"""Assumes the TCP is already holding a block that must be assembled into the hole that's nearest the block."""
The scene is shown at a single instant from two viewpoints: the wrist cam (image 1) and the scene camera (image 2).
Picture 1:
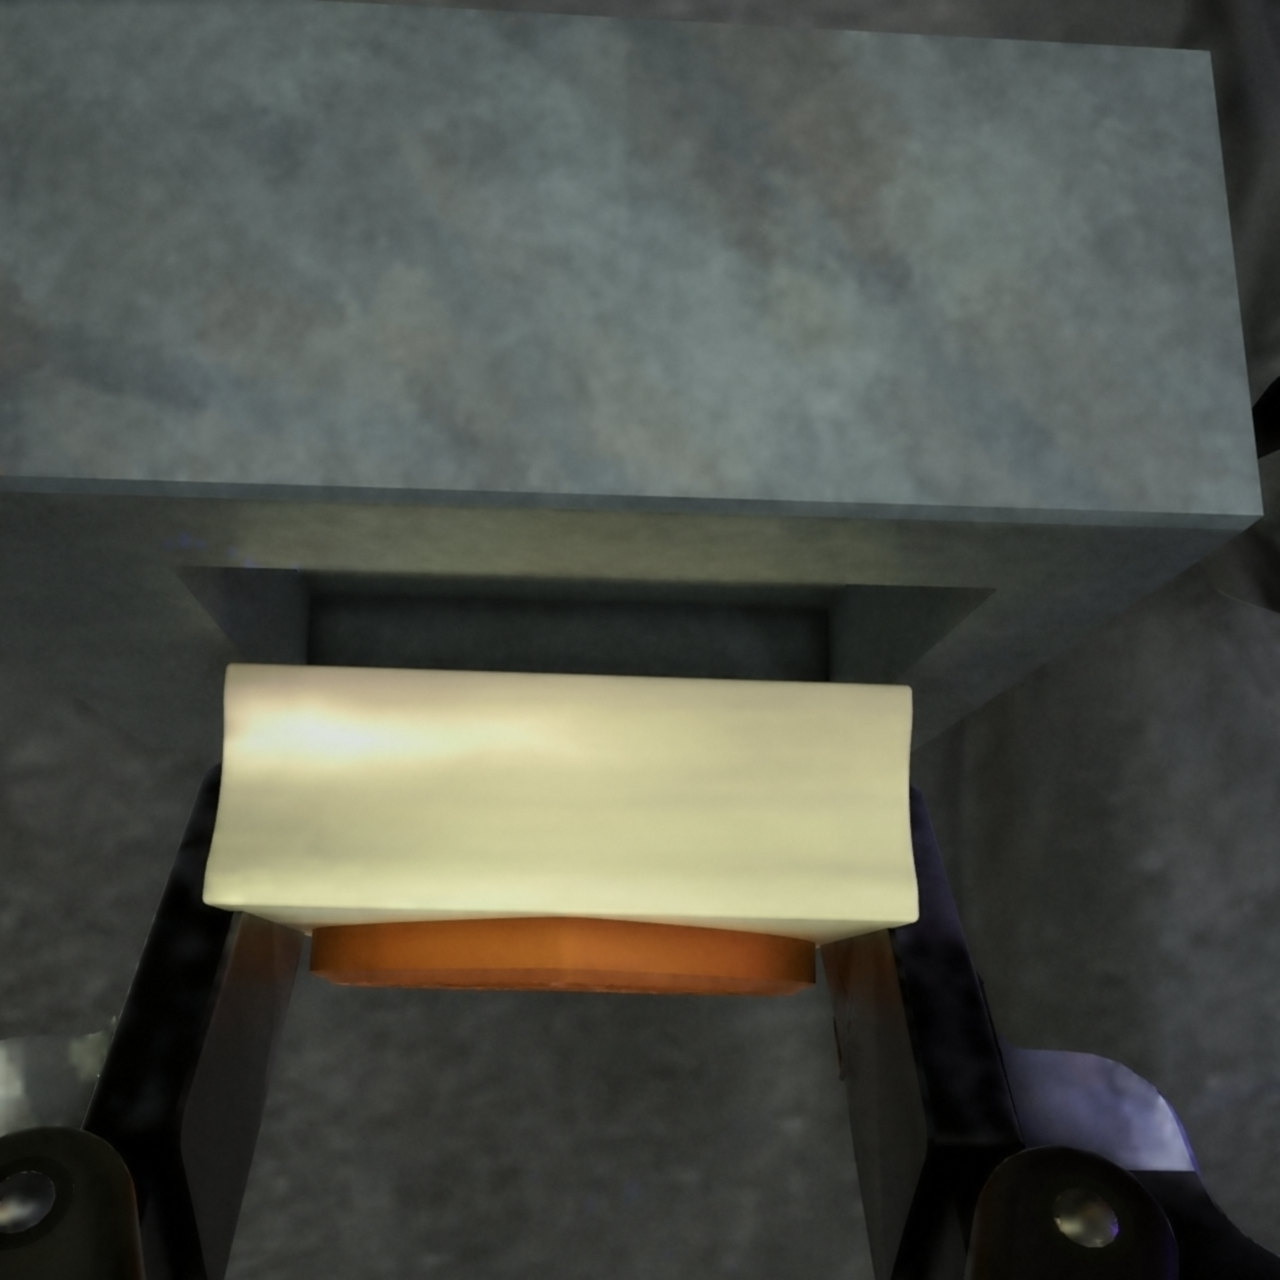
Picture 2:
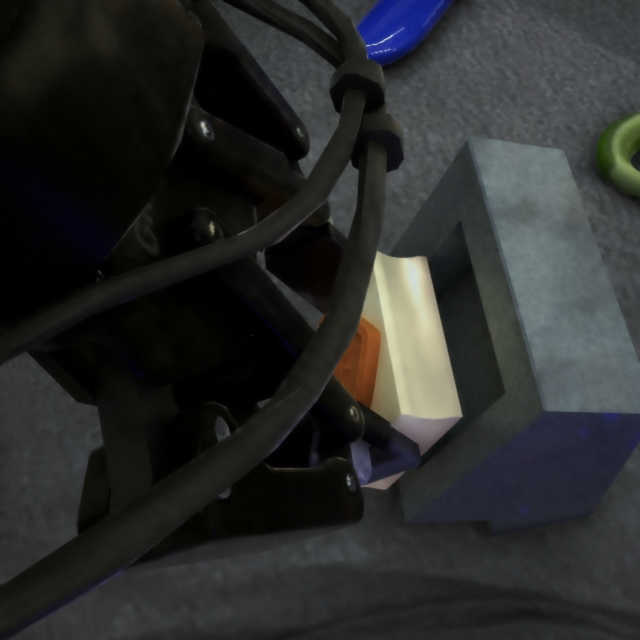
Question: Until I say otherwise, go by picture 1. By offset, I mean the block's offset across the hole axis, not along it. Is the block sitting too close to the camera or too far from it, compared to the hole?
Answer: Too far
